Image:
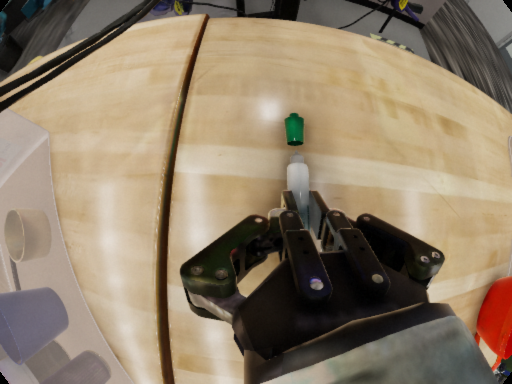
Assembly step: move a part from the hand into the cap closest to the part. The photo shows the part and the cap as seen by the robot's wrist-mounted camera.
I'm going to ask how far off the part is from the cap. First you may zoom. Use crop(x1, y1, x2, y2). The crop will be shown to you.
crop(250, 110, 350, 210)
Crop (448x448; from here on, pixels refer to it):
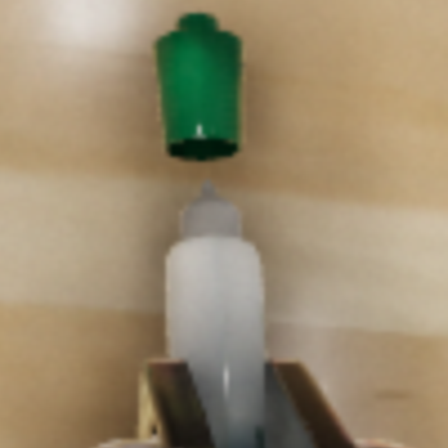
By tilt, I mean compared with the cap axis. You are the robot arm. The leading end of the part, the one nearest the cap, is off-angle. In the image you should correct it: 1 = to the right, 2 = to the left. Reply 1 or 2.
1
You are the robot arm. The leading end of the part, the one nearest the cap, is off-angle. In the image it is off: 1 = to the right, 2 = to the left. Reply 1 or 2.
2
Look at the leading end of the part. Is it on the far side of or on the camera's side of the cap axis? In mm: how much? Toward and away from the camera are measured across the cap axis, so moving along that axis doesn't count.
Hard to tell from this view: probably between 2 mm to the camera's side and 9 mm to the far side. I'd look again from closer, or from another side.
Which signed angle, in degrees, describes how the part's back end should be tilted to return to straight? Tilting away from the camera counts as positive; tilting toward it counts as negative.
+11°
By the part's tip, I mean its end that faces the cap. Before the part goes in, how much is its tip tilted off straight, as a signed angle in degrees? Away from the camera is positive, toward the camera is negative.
+11°
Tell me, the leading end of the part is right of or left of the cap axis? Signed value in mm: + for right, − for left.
1
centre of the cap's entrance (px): (203,149)
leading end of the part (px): (207,180)
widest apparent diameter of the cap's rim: 71 px
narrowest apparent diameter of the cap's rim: 23 px
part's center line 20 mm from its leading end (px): (213,276)
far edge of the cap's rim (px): (203,160)
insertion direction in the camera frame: [0.01, -1.00, 0.10]
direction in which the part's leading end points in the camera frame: [0.01, -0.96, 0.29]
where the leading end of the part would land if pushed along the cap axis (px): (206,152)
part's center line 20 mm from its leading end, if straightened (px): (209,283)
